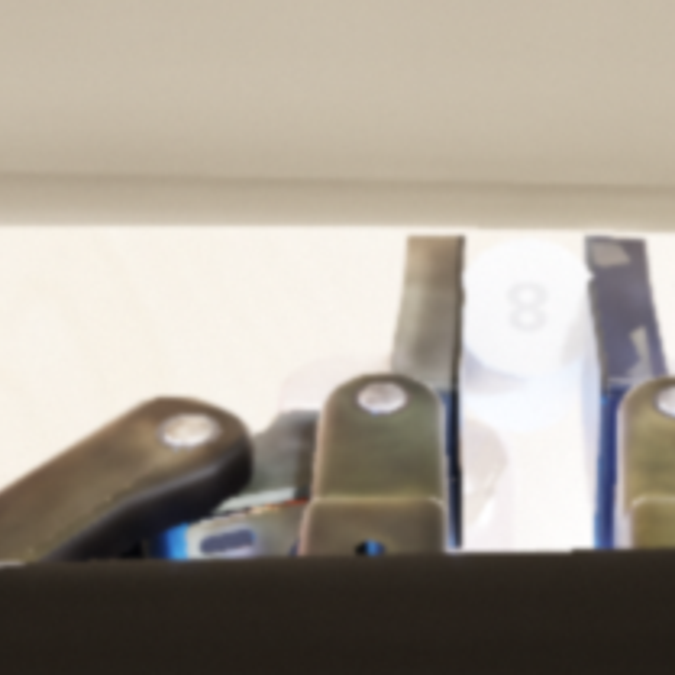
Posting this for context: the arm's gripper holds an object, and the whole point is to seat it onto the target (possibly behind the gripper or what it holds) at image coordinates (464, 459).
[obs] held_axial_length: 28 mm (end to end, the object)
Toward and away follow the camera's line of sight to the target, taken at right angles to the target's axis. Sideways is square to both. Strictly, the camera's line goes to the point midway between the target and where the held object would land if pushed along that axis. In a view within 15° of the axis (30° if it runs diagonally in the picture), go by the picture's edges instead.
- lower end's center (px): [521, 366]
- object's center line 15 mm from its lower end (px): [524, 336]
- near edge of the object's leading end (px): [489, 424]
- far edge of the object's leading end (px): [552, 309]
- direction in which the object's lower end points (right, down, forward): [-0.02, 0.25, 0.97]
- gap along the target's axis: 34.1 mm
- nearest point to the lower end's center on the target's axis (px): [501, 394]
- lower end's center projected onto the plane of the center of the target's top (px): [482, 434]

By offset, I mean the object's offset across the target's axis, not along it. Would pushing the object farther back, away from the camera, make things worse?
Yes

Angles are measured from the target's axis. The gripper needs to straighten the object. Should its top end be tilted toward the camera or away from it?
away

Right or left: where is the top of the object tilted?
left

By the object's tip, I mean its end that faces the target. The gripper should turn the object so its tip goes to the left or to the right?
So the tip goes to the left.
